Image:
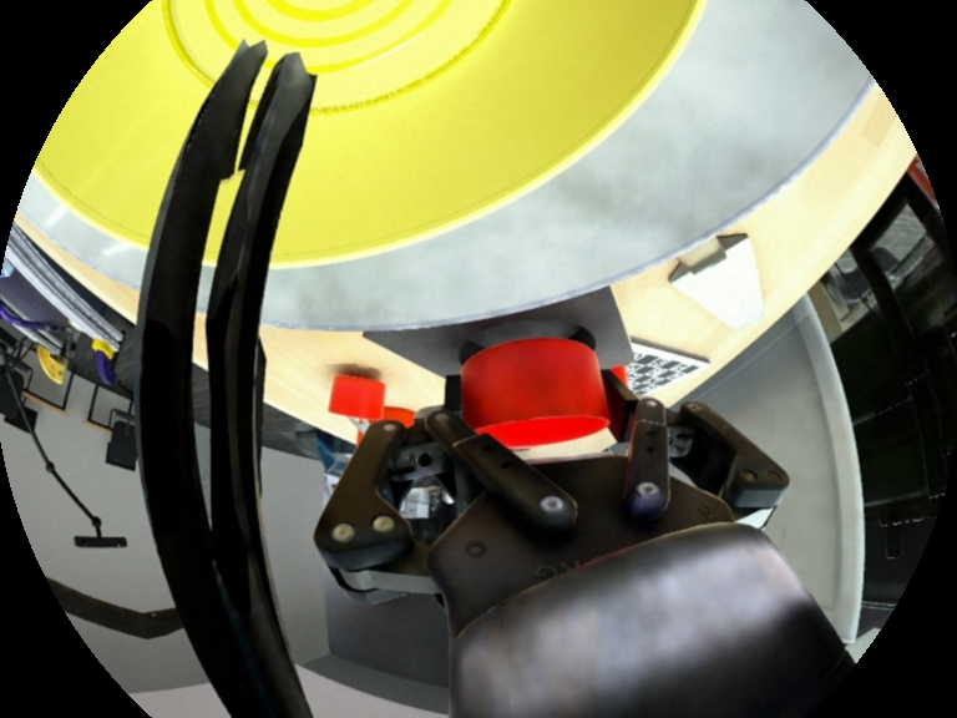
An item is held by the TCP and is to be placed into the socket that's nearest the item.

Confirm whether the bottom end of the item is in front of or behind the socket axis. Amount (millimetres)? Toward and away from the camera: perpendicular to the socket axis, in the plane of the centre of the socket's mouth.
In front, 10 mm

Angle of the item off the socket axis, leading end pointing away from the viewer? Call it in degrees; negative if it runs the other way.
-1
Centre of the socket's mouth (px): (527, 355)
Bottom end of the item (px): (528, 367)
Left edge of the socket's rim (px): (459, 362)
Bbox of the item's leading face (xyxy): [461, 335, 594, 389]
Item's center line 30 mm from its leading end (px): (534, 424)
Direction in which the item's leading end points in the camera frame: [-0.05, -0.91, 0.41]
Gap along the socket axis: 11 mm
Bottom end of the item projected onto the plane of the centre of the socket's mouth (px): (526, 347)
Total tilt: 1°
